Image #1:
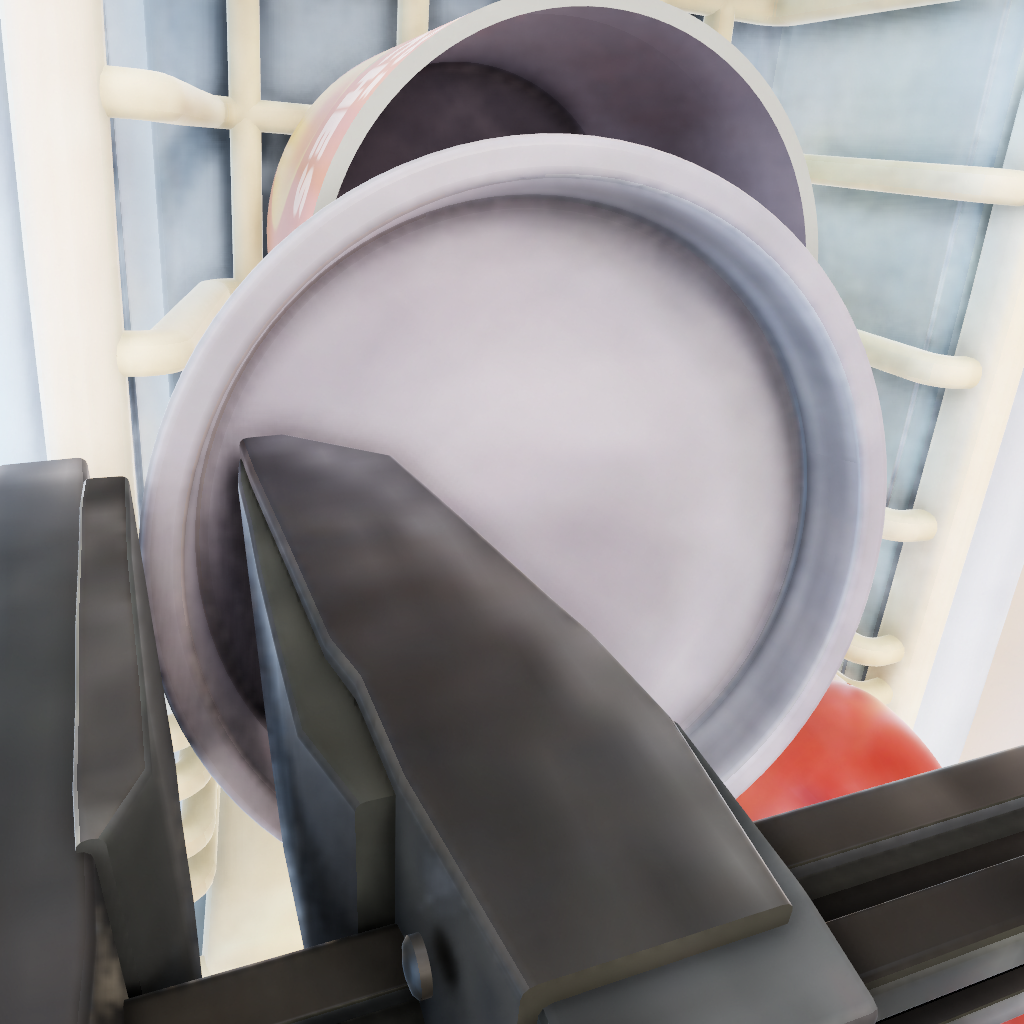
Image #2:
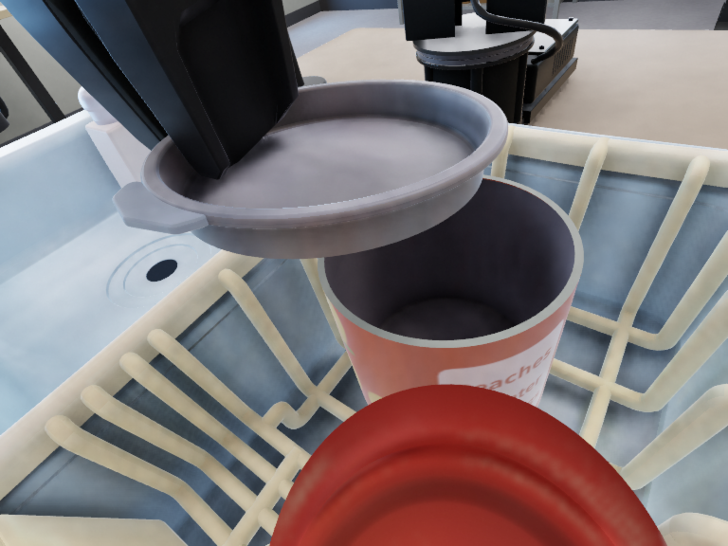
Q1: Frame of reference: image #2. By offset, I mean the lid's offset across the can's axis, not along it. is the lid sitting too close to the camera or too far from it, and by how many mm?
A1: too close to the camera, 4.1 mm
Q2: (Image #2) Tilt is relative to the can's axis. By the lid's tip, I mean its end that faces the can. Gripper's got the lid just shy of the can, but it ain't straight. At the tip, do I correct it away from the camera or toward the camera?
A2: Away
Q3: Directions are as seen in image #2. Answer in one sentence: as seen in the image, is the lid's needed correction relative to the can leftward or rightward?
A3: Its needed correction is rightward.
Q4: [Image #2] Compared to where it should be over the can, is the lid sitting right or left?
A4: left
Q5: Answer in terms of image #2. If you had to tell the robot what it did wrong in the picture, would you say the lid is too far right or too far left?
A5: I'd say it's too far left.
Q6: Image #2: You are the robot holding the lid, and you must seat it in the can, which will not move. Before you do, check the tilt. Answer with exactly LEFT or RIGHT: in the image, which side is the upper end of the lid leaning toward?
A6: RIGHT
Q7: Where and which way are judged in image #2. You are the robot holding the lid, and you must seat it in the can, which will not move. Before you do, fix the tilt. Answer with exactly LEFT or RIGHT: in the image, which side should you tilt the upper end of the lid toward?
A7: LEFT
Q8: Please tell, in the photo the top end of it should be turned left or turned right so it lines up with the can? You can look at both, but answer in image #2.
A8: left
